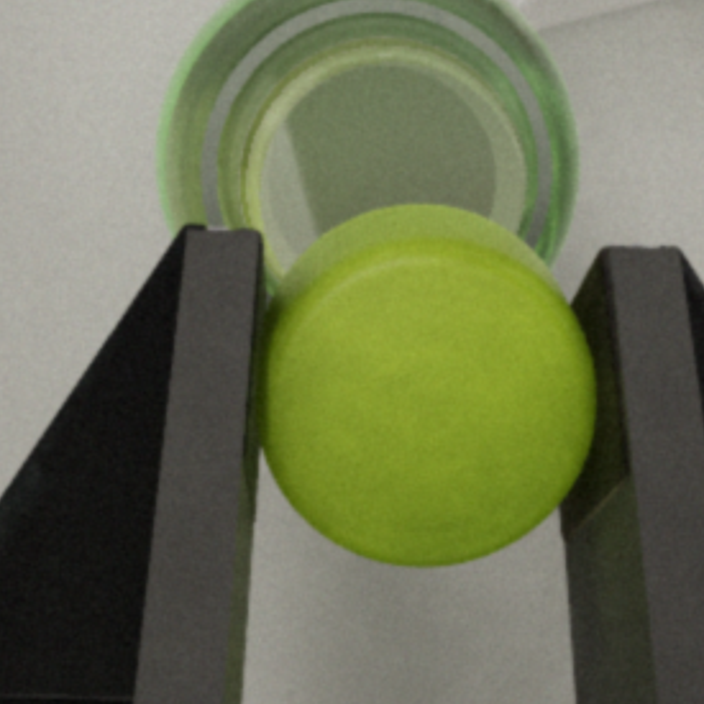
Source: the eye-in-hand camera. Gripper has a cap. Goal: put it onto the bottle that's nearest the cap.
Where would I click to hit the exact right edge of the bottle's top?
(525, 193)
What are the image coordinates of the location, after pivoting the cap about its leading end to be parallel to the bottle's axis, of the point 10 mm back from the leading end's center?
(427, 386)
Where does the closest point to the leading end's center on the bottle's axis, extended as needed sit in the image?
(394, 196)
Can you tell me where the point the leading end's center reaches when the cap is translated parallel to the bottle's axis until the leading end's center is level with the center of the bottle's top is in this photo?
(415, 352)
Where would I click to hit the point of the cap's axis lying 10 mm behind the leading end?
(426, 401)
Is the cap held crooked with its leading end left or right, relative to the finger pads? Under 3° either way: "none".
none
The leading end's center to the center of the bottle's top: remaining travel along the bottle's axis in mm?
Can't tell exactly when looking along the axis: roughly 0 to 7 mm. A side view would help.
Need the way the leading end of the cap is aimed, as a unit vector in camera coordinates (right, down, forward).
[-0.03, -0.12, 0.99]
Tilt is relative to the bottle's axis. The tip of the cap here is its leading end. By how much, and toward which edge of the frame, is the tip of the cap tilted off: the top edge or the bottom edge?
8° toward the top edge
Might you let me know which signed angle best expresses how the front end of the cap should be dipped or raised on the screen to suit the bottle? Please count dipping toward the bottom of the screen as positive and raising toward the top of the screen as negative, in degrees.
+8°
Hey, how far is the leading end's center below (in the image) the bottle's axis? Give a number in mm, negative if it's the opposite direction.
15.3
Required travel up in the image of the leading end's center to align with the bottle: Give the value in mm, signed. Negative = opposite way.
15.3
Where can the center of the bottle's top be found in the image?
(392, 194)
